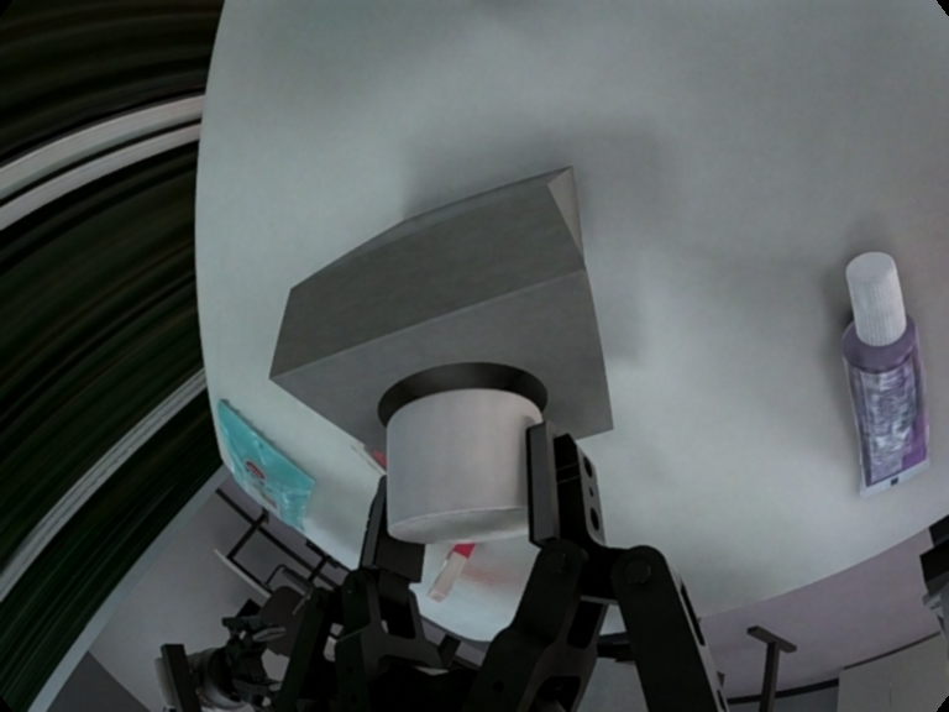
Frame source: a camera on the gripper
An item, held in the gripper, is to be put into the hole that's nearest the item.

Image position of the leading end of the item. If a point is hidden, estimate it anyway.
(464, 426)
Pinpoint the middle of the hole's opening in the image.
(463, 412)
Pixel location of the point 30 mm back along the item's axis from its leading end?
(472, 509)
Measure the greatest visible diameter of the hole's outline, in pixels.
171 px
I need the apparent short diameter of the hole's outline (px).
83 px
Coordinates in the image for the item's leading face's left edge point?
(388, 432)
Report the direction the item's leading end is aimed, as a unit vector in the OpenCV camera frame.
[-0.09, -0.81, 0.58]
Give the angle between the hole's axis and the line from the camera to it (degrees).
62 deg
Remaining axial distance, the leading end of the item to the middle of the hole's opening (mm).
3.3 mm
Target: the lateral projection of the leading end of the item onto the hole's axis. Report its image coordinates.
(464, 420)
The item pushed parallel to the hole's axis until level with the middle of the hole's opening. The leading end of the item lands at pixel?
(463, 418)
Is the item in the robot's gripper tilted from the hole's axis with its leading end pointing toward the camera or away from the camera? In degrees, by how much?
toward, 1 deg
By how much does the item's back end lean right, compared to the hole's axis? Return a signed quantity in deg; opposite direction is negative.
-1
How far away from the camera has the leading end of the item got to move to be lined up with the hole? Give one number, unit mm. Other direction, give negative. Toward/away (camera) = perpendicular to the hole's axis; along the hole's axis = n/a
-4.8
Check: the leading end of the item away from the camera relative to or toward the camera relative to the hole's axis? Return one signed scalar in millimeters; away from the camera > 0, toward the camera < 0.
4.8
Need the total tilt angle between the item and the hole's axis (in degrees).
1 deg
